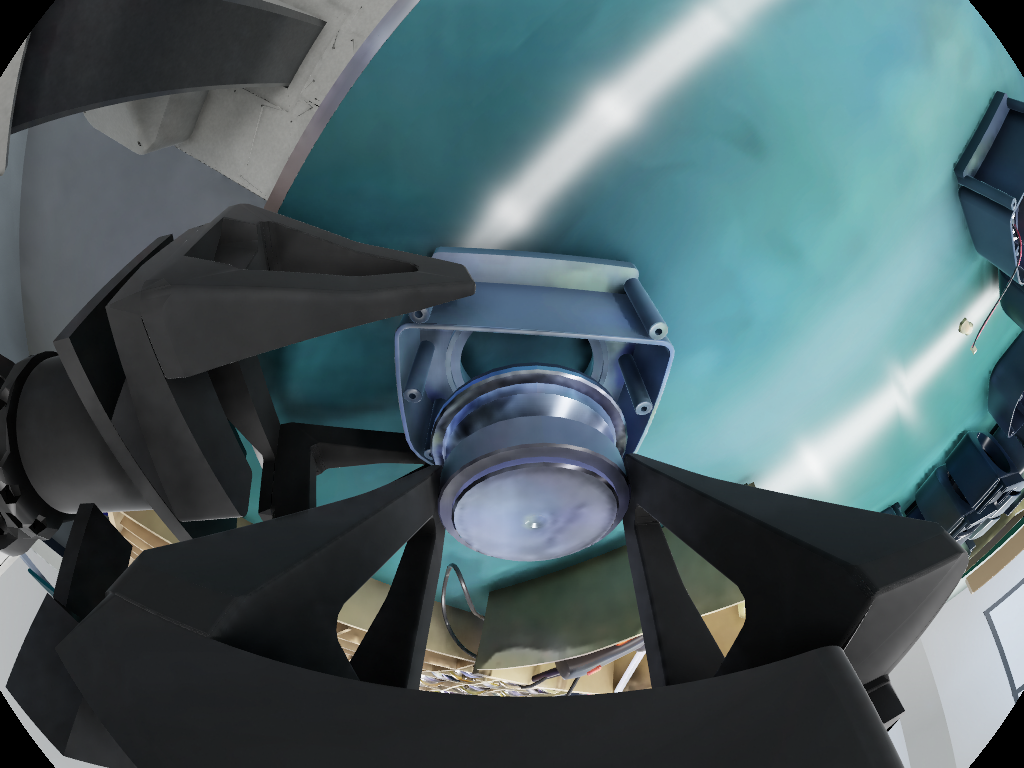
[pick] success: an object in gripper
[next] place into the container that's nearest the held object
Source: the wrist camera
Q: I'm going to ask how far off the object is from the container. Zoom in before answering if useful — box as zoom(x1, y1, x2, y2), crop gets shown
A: zoom(210, 120, 740, 650)
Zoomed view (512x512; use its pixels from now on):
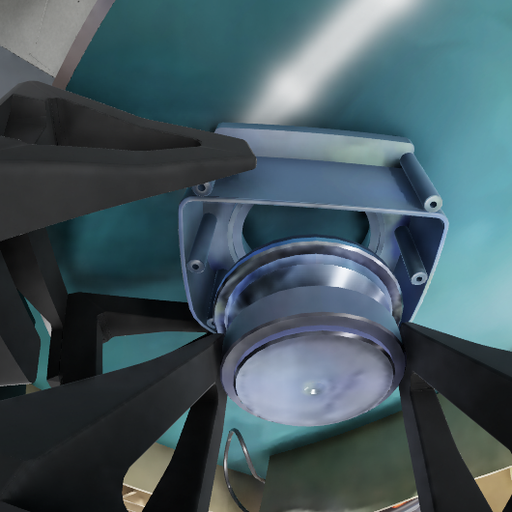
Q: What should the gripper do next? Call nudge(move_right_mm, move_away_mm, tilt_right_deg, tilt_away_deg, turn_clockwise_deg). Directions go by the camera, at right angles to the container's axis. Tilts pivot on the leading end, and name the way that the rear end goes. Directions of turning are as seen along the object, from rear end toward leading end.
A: nudge(0.5, 2.9, -2, 2, 0)
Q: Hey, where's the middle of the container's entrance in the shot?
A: (308, 285)
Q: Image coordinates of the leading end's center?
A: (308, 312)
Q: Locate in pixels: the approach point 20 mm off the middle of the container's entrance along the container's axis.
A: (311, 333)
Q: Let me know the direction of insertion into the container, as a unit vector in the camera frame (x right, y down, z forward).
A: [0.00, -0.62, 0.79]
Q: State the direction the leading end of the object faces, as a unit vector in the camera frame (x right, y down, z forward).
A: [-0.03, -0.58, 0.81]
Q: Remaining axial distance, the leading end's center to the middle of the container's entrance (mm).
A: 14.4 mm
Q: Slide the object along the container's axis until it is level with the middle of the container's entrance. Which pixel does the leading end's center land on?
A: (306, 278)
